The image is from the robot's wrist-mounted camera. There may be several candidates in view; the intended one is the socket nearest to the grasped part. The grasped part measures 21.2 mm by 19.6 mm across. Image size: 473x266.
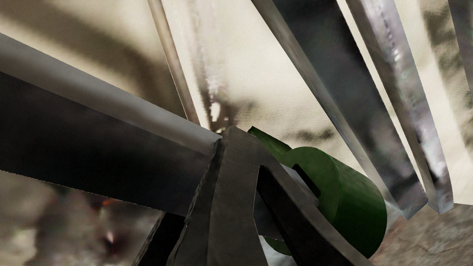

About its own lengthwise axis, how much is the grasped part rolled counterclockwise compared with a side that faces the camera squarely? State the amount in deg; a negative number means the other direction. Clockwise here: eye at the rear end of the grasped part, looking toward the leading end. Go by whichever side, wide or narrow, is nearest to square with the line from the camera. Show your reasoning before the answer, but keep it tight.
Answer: Across its leading end, its midline runs from (273, 222) to (306, 184)
Square to the camera, that would run from (281, 231) to (297, 178)
So it's rolled about 31° clockwise
Final answer: -31
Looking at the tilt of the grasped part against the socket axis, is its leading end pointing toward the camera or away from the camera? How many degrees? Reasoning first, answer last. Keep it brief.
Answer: Leading end at (289, 204)
50 mm back along its center line: (174, 162)
If it were straight, that would be at (173, 160)
The difference has a component of 1.2 px toward the camera
At about 1.06 px/mm, that's 1.2 / 1.06 = 1.1 mm
Its rear end leans asin(1.1 / 50) = 1° that way, so its leading end points away from the camera
Final answer: Away, 1°
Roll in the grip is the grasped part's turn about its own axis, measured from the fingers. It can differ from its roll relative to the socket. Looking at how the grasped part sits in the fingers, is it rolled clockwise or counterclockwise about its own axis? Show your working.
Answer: Across its leading end, its midline runs from (273, 222) to (306, 184)
Square in the fingers, that would run from (271, 216) to (309, 190)
So it's rolled about 15° counterclockwise
Final answer: Counterclockwise
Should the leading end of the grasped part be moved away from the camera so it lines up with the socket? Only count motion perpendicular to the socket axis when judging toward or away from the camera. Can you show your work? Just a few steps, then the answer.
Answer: Leading end at (289, 204), socket at (291, 196)
Gap along the axis ≈ 4.1 mm
Pushed straight in, it lands at (296, 206)
Its miss has a component of 7.8 px toward the camera
Scale that way ≈ 1.83 px/mm
Offset = 7.8 / 1.83 = 4.3 mm
Final answer: Yes
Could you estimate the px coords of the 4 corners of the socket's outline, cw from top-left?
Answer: (296, 162), (322, 192), (286, 233), (267, 198)
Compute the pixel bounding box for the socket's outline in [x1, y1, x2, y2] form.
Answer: [267, 162, 322, 233]
